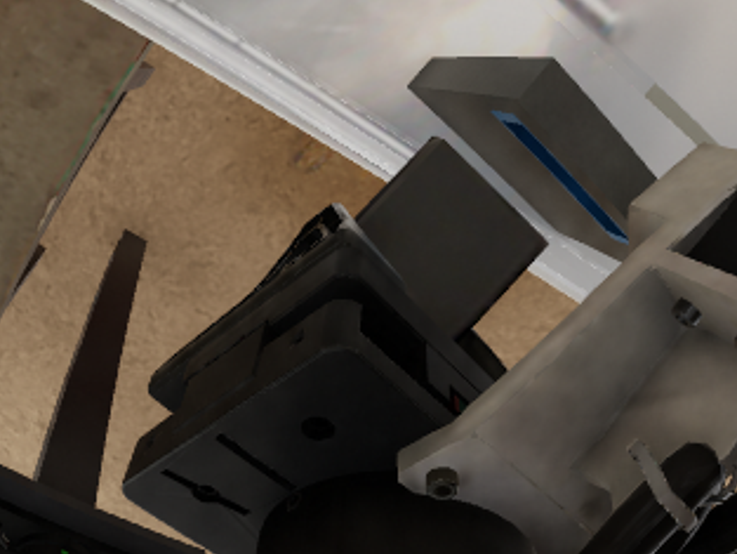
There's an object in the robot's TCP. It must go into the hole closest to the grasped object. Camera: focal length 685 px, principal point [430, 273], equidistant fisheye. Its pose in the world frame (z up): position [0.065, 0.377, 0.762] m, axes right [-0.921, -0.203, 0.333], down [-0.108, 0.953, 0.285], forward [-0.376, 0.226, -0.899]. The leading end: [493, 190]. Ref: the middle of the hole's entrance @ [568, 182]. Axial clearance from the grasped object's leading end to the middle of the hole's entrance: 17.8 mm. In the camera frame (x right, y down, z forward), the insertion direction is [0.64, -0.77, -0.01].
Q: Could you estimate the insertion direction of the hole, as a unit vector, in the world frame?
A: [-0.50, -0.86, 0.00]
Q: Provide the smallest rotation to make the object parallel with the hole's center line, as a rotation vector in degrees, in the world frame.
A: [1, 0, 1]
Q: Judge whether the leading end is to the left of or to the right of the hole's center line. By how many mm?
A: Left, 16.7 mm
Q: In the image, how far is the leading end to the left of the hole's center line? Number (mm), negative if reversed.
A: 16.7
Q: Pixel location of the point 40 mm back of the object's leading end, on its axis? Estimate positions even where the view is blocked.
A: [411, 286]
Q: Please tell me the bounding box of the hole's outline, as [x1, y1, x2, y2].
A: [500, 120, 630, 241]
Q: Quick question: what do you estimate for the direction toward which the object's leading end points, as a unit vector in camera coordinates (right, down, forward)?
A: [0.65, -0.76, -0.01]
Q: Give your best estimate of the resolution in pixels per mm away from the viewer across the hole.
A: 0.7
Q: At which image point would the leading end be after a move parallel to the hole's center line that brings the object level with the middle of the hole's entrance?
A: [528, 148]
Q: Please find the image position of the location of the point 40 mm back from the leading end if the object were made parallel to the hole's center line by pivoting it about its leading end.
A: [413, 287]
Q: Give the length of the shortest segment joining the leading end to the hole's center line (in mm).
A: 16.7 mm
